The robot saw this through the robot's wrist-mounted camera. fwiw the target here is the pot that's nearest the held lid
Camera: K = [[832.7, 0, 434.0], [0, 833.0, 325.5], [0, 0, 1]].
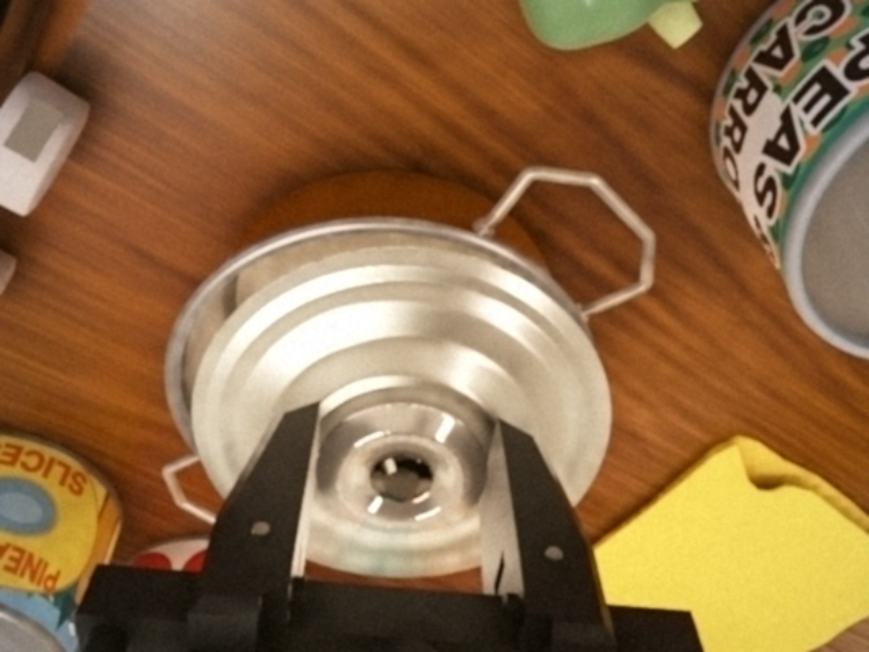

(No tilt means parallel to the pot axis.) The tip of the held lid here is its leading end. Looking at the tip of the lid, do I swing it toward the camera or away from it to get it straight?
Toward

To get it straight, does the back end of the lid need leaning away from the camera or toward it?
Away from the camera

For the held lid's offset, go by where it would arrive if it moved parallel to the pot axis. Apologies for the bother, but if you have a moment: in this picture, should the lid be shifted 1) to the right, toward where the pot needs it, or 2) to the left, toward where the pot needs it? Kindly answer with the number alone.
2

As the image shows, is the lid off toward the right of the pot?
Yes

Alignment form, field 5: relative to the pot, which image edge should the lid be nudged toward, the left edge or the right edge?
Left edge
